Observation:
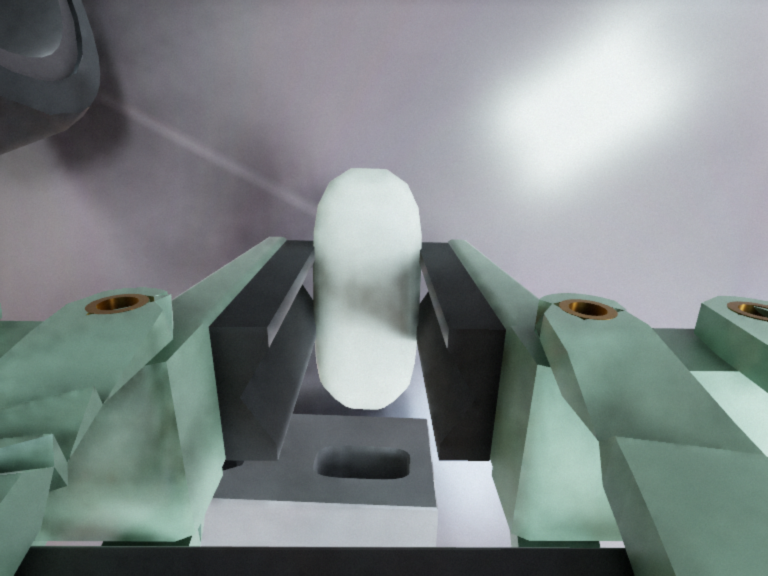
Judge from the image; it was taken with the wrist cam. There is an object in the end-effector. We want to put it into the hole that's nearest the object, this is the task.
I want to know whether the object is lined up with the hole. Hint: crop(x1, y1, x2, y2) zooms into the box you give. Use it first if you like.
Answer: crop(90, 106, 560, 576)
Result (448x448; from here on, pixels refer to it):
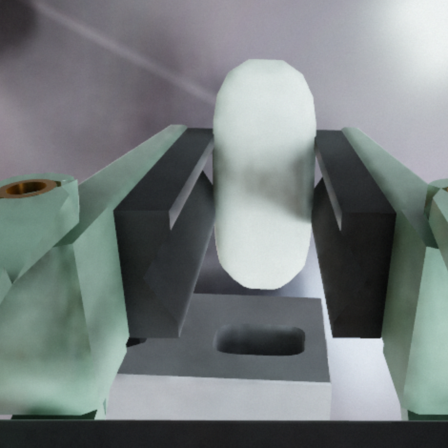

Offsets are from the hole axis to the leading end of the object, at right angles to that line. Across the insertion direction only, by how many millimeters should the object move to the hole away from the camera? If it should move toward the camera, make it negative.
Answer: +1.8 mm

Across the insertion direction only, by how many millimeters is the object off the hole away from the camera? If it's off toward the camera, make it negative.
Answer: -1.8 mm

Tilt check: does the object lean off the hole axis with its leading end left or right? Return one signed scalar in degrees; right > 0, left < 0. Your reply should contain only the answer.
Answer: 0

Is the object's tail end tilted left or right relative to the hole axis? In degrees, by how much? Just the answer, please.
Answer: 0°

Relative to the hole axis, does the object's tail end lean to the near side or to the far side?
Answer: far side

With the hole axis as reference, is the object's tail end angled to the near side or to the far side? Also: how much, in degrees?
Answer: far side, 2°

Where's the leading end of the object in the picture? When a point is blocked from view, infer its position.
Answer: (262, 285)

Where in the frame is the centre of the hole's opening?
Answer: (259, 338)

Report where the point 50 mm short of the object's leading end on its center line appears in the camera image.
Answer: (265, 95)

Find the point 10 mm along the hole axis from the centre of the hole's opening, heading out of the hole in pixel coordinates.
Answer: (260, 307)

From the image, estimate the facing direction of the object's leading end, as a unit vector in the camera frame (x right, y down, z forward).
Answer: [-0.03, 0.97, 0.23]

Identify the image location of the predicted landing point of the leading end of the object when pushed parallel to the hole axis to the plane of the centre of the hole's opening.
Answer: (261, 343)

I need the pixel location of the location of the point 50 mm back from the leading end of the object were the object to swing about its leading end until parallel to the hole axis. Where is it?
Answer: (263, 95)
